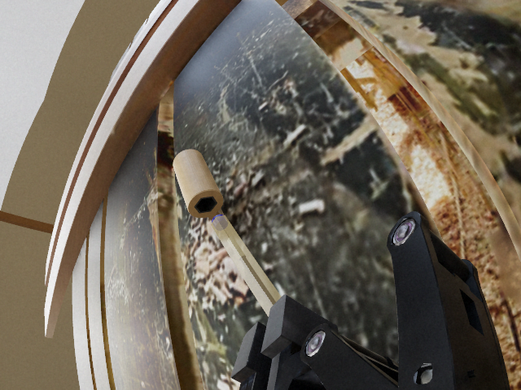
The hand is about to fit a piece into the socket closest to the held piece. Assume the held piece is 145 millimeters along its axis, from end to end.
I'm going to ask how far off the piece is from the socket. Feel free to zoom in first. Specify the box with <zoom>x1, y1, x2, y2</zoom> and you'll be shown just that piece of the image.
<zoom>150, 140, 320, 310</zoom>
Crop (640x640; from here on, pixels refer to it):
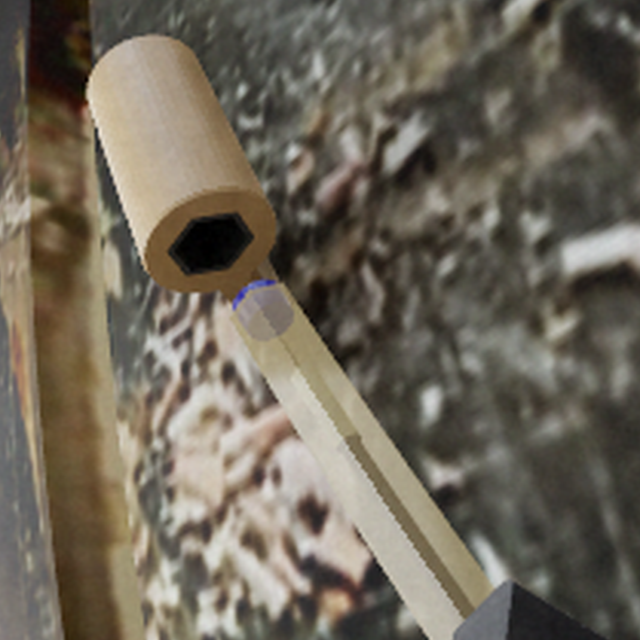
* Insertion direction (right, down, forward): [-0.43, -0.65, 0.63]
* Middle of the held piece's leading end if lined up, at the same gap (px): (252, 337)
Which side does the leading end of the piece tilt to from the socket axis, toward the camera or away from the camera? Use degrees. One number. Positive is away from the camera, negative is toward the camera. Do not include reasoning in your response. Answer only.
+3.9
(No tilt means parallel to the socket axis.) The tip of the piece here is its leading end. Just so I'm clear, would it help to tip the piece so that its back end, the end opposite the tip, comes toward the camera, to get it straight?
No
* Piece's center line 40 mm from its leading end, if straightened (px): (414, 621)
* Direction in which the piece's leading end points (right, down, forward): [-0.50, -0.57, 0.66]
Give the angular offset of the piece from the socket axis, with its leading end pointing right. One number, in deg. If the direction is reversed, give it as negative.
-5.2
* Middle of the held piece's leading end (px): (256, 298)
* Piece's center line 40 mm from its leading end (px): (447, 591)
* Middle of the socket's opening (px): (211, 244)
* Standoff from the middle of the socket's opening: 15.5 mm
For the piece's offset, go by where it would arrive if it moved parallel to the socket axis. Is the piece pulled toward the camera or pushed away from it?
pulled
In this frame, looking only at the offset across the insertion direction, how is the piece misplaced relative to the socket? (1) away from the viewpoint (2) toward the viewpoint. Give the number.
2
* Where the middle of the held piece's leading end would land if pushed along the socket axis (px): (214, 205)
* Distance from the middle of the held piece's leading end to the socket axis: 6.4 mm
